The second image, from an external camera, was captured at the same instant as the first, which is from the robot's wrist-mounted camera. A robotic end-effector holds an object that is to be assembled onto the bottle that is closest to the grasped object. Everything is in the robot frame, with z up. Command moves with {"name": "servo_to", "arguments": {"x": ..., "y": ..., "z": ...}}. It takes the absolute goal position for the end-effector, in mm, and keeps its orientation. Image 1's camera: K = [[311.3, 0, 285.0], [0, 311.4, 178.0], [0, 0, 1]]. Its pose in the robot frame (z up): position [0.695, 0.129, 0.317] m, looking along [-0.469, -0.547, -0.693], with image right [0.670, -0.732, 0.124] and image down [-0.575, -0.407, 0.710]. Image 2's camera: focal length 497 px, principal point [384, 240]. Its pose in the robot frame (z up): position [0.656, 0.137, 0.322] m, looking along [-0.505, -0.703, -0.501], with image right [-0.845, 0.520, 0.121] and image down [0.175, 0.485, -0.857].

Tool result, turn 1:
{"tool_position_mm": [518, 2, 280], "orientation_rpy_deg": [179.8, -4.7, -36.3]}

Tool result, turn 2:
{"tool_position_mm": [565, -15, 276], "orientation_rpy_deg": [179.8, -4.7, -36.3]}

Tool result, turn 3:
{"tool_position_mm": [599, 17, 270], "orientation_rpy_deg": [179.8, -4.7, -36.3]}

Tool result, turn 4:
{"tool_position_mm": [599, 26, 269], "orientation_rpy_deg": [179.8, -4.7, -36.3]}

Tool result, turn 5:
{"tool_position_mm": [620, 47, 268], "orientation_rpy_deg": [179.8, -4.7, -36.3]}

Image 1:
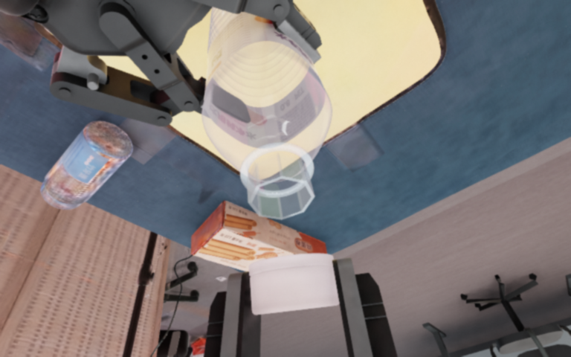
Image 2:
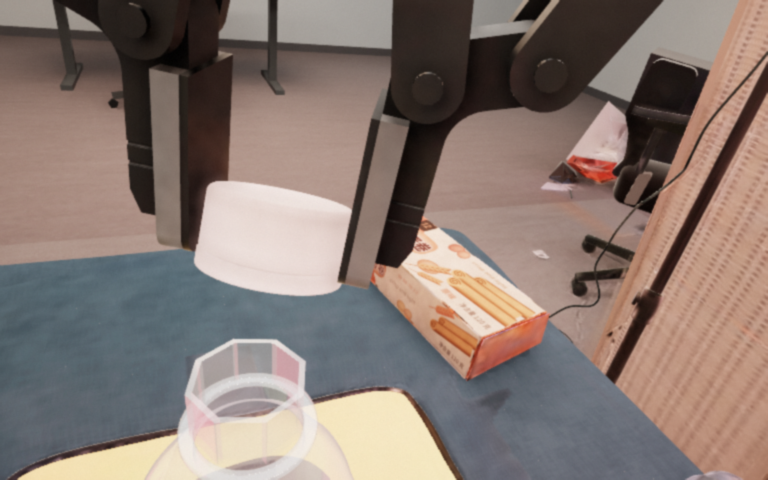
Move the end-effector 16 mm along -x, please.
{"name": "servo_to", "arguments": {"x": 604, "y": 47, "z": 268}}

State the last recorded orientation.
[179.8, -4.7, -36.3]

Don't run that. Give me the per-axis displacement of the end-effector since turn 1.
[102, 45, -12]

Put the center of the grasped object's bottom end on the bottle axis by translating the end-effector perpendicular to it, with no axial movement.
{"name": "servo_to", "arguments": {"x": 628, "y": 56, "z": 268}}
